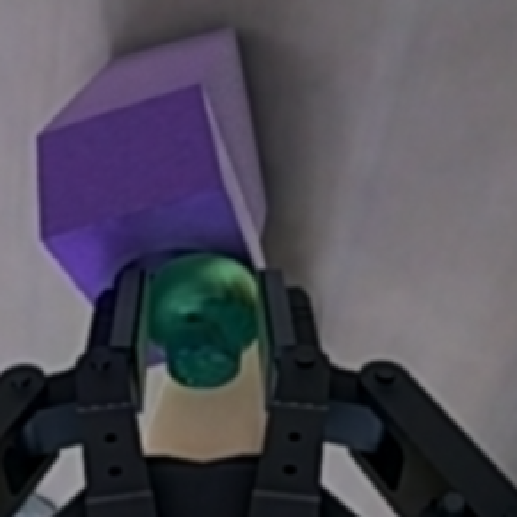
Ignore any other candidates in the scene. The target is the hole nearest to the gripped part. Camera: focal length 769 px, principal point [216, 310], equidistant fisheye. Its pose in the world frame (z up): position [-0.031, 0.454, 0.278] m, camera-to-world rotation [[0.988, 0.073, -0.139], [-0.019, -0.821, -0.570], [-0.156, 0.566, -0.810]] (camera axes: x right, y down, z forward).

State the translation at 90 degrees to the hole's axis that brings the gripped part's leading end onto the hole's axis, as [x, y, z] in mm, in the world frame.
[-8.7, -0.4, 2.8]
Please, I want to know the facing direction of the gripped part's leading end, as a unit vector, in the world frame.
[-0.17, 0.25, -0.95]
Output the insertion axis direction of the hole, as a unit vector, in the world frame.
[-0.30, 0.42, -0.86]
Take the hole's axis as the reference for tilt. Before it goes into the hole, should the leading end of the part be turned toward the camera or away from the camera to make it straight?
toward
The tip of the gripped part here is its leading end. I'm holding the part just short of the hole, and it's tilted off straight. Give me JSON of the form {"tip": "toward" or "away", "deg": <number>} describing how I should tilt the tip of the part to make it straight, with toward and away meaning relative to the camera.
{"tip": "toward", "deg": 11}
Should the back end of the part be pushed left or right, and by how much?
Right, 7°
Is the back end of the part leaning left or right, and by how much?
Left, 7°
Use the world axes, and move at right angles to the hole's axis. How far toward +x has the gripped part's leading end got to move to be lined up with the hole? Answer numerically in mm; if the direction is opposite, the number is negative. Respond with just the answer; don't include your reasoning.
-8.7
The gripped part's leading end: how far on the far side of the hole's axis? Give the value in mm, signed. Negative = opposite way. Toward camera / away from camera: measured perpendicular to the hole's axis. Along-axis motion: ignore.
0.6
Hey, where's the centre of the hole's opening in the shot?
[169, 282]
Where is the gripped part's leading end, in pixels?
[202, 290]
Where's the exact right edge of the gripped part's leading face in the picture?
[256, 286]
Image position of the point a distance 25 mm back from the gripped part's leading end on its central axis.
[203, 358]
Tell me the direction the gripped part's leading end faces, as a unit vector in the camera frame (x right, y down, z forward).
[-0.03, -0.76, 0.65]
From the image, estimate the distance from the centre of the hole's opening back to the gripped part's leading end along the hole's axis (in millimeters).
4.4 mm
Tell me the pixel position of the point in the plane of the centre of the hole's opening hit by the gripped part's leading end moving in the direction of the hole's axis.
[200, 277]
